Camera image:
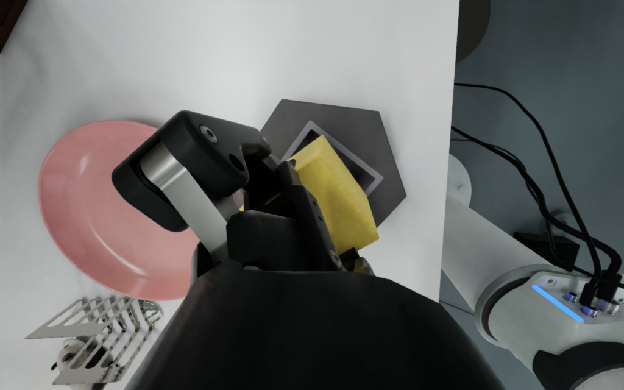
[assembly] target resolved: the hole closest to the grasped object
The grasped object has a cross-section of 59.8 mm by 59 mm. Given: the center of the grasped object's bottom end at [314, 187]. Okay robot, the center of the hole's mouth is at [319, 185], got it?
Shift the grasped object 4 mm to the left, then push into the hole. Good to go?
No. That move goes the wrong way. Swing the grasped object's tail end 2 degrees to the right and 4 degrees nearer to the camera, pivoting on its leading end. Twist it 17 degrees anticlockwise, as seen from its tail end. Shift the grasped object 4 mm to the right. Then slide it straight in.
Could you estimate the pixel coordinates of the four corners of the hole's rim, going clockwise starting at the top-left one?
[311, 128], [375, 178], [326, 235], [264, 192]
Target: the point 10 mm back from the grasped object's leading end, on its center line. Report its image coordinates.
[313, 192]
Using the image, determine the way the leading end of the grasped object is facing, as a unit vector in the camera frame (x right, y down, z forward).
[0.07, -0.39, 0.92]
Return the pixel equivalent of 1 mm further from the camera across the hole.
1.2
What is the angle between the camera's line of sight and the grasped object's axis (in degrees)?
22
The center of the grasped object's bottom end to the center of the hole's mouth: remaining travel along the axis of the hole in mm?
Can't tell exactly from this far: probably 0 to 12 mm. A closer look would help.
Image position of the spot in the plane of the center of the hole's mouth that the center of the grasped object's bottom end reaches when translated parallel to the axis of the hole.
[314, 184]
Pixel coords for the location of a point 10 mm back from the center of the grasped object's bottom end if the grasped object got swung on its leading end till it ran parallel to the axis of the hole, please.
[314, 191]
